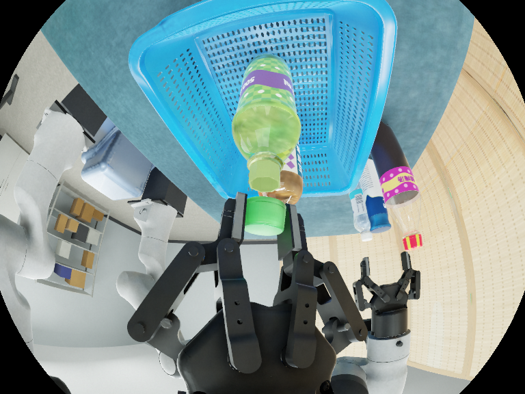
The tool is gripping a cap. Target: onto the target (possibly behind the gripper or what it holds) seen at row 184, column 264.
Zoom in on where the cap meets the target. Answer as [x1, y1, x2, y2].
[200, 160, 310, 270]
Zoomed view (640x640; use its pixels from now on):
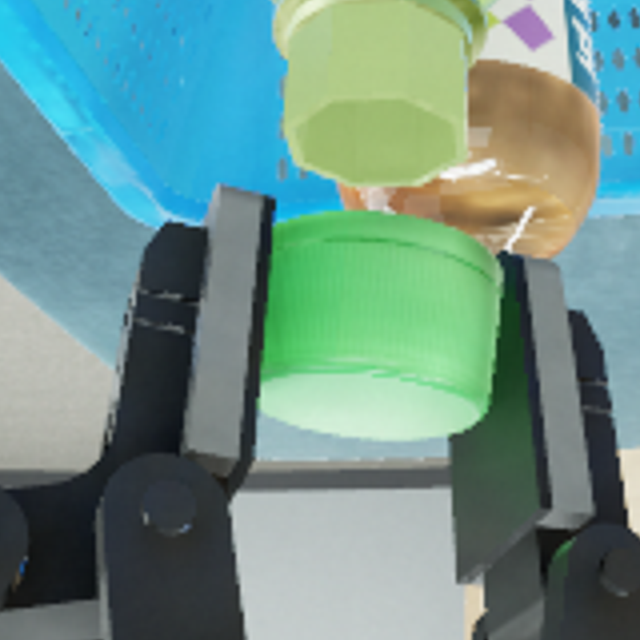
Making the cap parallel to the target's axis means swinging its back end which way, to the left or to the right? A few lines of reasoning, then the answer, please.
Leading end at [376, 265]
10 mm back along its center line: [368, 341]
If it were straight, that would be at [374, 341]
The difference has a component of 5.1 px to the left
At about 8.43 px/mm, that's 5.1 / 8.43 = 0.6 mm
Its back end leans asin(0.6 / 10) = 3° that way, so its leading end points to the right
Final answer: right
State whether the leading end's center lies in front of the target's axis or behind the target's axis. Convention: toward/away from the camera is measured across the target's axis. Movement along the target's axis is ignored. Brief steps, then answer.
Leading end at [376, 265], target at [376, 143]
Gap along the axis ≈ 18.6 mm
Pushed straight on, it lands at [380, 136]
Its miss has a component of 7.2 px toward the viewer
Scale that way ≈ 3.97 px/mm
Offset = 7.2 / 3.97 = 1.8 mm
Final answer: in front
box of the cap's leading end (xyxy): [252, 208, 502, 312]
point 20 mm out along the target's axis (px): [372, 281]
